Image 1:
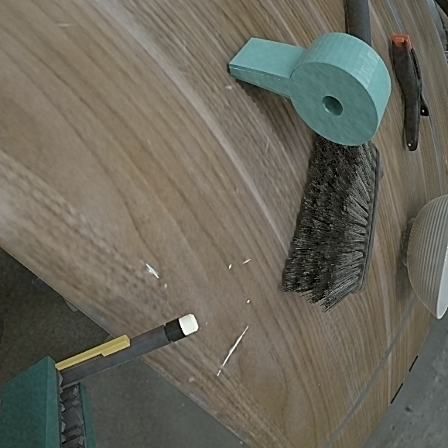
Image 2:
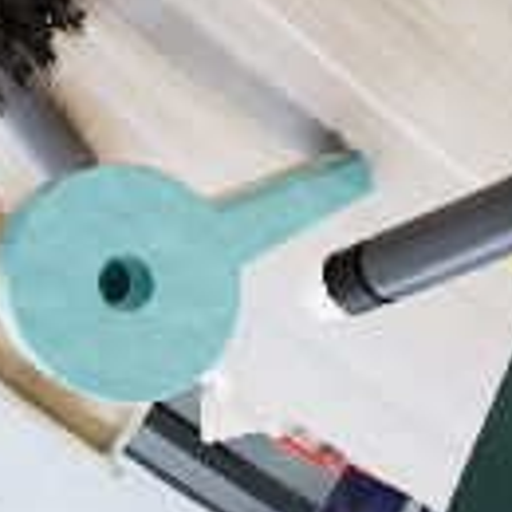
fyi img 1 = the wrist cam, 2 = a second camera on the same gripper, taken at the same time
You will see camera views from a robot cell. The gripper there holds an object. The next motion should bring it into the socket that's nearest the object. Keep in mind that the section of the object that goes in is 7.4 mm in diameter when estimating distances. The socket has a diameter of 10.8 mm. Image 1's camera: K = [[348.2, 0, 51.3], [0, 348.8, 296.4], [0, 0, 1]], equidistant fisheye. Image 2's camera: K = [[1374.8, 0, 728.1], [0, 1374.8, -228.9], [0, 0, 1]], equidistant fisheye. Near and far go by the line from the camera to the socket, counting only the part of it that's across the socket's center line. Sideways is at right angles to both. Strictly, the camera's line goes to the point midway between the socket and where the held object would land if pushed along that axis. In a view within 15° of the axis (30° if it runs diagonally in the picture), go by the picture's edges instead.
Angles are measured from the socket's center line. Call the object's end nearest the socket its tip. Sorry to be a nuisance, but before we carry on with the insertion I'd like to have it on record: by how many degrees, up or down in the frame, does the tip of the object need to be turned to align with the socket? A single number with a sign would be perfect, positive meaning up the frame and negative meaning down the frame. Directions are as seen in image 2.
+18.6°
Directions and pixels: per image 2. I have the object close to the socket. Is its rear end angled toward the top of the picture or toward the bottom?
Top
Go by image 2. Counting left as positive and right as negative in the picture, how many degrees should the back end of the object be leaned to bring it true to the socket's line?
22.7°
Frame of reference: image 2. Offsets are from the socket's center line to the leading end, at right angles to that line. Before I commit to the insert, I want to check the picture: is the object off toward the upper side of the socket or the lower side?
It's off toward the upper side in the picture.
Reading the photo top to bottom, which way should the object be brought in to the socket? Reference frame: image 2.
Toward the bottom
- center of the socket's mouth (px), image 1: (332, 105)
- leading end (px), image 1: (195, 321)
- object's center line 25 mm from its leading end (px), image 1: (132, 348)
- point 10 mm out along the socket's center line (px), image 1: (325, 118)
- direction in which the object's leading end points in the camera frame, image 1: [0.79, -0.42, -0.44]
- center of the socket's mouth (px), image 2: (126, 283)
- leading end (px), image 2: (317, 295)
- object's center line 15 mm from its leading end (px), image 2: (413, 256)
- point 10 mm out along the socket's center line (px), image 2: (136, 285)
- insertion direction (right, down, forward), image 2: [-0.59, 0.31, 0.75]
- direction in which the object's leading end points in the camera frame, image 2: [-0.82, 0.47, 0.32]
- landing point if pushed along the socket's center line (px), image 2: (114, 273)
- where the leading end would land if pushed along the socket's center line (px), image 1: (334, 111)
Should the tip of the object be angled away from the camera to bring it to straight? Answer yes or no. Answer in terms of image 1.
yes
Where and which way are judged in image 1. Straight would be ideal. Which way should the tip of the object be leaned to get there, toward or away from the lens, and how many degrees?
Away from the lens, 14.5°
